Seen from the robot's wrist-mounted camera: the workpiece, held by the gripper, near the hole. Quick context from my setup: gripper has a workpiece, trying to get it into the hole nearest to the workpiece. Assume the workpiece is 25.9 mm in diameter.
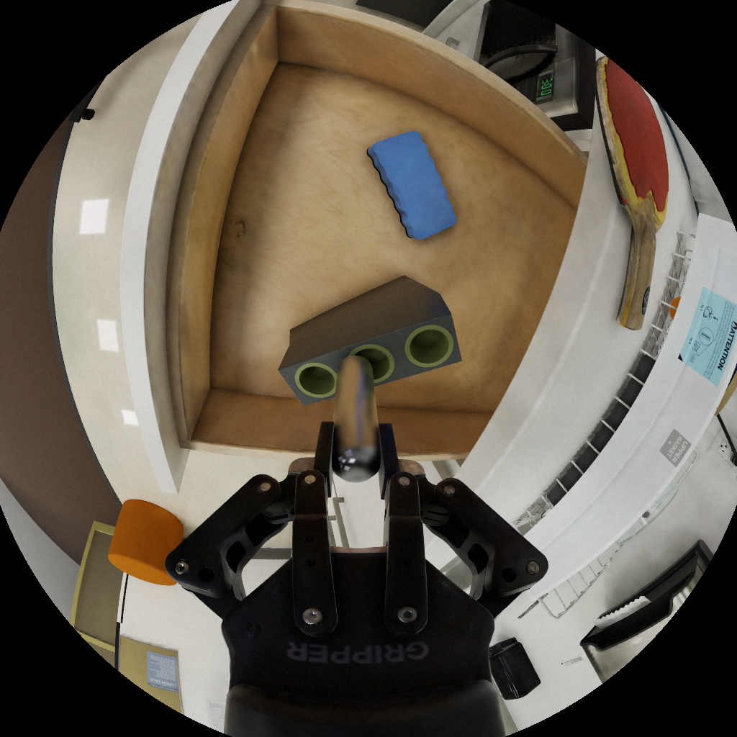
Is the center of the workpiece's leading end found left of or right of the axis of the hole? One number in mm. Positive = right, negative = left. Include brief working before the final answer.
Leading end at (354, 369), hole at (370, 364)
Gap along the axis ≈ 6.1 mm
Pushed straight in, it lands at (355, 364)
Its miss has a component of 14.9 px left
Scale that way ≈ 1.31 px/mm
Offset = 14.9 / 1.31 = 11.4 mm
So: -11.4
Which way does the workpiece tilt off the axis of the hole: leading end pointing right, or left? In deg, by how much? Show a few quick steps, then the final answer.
Leading end at (354, 369)
50 mm back along its center line: (355, 415)
If it were straight, that would be at (350, 419)
The difference has a component of 5.2 px right
At about 1.66 px/mm, that's 5.2 / 1.66 = 3.1 mm
Its rear end leans asin(3.1 / 50) = 4° that way, so its leading end points left
So: 4° left
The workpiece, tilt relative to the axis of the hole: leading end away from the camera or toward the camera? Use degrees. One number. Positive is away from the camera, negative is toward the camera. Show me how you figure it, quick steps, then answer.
Leading end at (354, 369)
50 mm back along its center line: (355, 415)
If it were straight, that would be at (350, 419)
The difference has a component of 3.9 px toward the camera
At about 1.12 px/mm, that's 3.9 / 1.12 = 3.5 mm
Its rear end leans asin(3.5 / 50) = 4° that way, so its leading end points away from the camera
So: 4
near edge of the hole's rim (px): (371, 348)
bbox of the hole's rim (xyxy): [351, 348, 389, 379]
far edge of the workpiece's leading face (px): (354, 383)
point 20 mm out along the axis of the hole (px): (370, 381)
